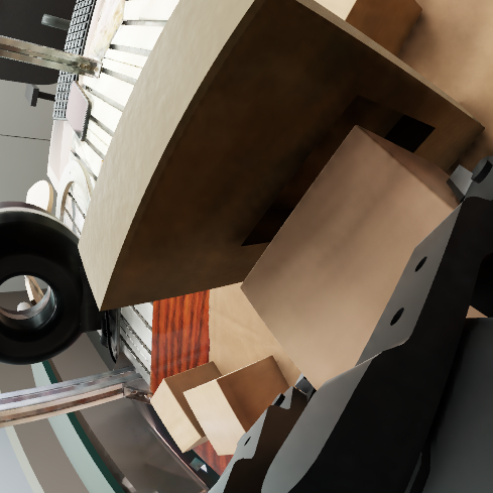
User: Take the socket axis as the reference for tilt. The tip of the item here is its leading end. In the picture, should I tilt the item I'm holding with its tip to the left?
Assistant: No
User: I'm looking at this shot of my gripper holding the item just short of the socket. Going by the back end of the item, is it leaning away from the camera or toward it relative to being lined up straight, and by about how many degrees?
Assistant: Toward the camera, 6.5°
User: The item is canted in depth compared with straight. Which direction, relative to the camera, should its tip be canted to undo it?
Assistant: Toward the camera
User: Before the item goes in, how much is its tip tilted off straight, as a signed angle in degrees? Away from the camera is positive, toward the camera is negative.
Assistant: +6.5°
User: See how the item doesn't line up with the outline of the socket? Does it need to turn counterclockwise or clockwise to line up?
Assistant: counterclockwise
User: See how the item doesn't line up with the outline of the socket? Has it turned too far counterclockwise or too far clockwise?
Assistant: clockwise
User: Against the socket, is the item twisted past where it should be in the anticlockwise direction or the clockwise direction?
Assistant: clockwise
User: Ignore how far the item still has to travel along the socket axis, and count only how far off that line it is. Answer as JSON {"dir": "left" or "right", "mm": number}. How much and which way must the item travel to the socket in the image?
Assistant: {"dir": "right", "mm": 8}
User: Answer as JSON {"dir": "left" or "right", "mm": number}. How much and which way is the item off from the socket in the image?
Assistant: {"dir": "left", "mm": 8}
